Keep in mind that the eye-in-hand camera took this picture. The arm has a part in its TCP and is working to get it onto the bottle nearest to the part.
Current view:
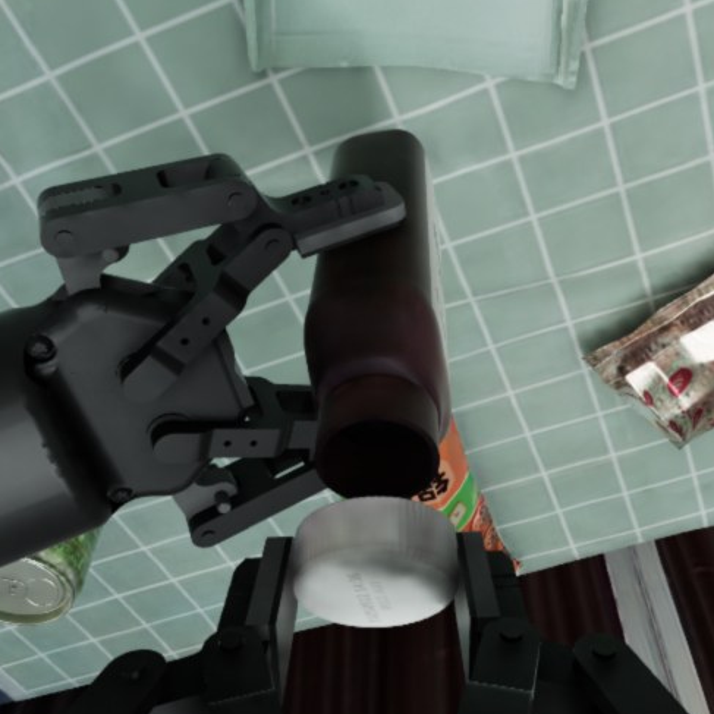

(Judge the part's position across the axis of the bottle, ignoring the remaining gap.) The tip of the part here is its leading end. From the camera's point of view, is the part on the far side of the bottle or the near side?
The far side
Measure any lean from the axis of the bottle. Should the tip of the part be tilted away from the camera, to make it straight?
Yes
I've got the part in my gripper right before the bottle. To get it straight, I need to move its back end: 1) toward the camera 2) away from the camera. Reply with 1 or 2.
1
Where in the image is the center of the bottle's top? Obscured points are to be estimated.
[377, 462]
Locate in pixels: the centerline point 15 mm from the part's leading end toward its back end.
[376, 591]
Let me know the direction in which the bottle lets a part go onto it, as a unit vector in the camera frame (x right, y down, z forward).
[-0.04, -0.61, 0.79]
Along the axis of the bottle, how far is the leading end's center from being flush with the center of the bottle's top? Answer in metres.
0.0223 m
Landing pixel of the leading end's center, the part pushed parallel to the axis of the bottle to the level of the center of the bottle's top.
[377, 475]
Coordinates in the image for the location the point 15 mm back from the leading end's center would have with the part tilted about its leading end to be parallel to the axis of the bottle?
[375, 585]
